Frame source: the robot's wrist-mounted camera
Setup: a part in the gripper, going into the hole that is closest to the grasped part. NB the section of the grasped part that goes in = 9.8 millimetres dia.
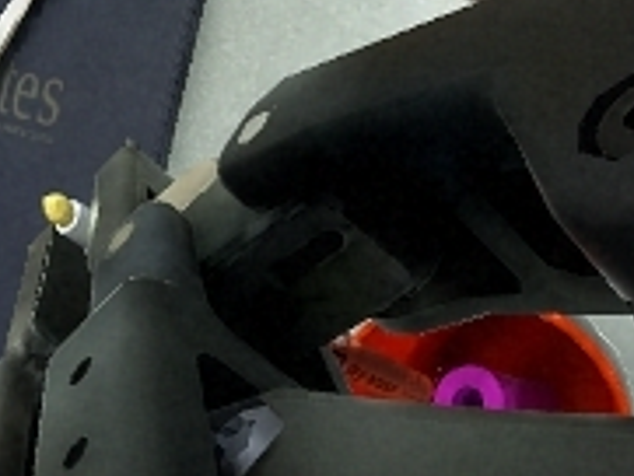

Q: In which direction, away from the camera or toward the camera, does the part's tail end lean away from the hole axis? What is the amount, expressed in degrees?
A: Toward, 4 deg
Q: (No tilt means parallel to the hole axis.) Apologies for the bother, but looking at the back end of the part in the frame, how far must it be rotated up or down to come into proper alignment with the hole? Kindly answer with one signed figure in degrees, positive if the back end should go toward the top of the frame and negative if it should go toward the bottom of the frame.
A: -5°
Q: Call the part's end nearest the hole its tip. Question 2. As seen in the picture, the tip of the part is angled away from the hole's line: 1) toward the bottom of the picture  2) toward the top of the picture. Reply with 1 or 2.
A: 1
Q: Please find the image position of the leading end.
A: [417, 392]
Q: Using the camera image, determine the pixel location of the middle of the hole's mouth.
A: [466, 403]
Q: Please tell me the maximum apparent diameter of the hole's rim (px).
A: 36 px
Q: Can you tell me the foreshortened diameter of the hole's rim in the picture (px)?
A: 32 px
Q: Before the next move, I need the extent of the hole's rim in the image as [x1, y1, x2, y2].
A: [450, 386, 483, 421]
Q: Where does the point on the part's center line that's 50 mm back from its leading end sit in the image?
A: [321, 347]
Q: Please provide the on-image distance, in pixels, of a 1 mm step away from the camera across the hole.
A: 3.0
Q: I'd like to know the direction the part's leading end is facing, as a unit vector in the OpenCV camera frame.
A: [0.49, 0.47, 0.73]
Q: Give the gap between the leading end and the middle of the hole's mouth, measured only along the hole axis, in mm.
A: 28.0 mm
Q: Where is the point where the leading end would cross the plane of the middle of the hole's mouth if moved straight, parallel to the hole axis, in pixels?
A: [465, 402]
